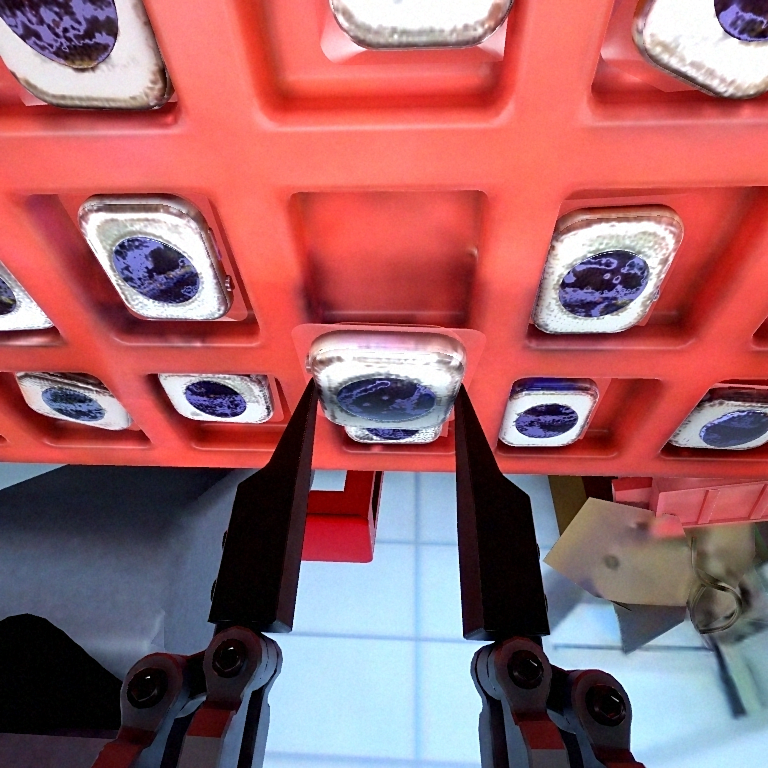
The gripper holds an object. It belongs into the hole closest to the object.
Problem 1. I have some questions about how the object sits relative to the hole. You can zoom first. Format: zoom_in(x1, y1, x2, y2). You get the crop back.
zoom_in(220, 140, 630, 550)
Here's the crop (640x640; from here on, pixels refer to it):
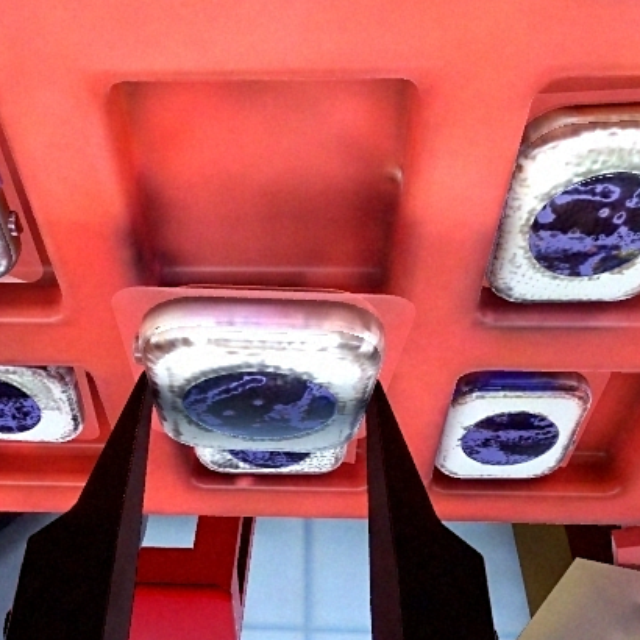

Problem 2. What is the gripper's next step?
Tilt the object's back end 11° closer to the camera, pivoting on its leading end. Twist it 4° counterclockwise, as seen from its back end. Move the object 5.9 mm closer to the camera. Then push it straight in.

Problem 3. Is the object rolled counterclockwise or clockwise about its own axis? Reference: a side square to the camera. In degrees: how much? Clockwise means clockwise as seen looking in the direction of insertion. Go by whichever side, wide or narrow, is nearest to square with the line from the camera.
0°
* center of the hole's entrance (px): (265, 218)
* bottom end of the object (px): (261, 356)
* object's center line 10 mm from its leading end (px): (260, 408)
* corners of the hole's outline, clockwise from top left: (85, 79), (437, 71), (398, 320), (144, 321)
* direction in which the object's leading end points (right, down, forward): [0.03, -0.88, 0.47]
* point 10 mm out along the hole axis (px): (263, 251)
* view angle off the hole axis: 38°
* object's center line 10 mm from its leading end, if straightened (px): (259, 401)
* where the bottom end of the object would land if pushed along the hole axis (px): (267, 241)
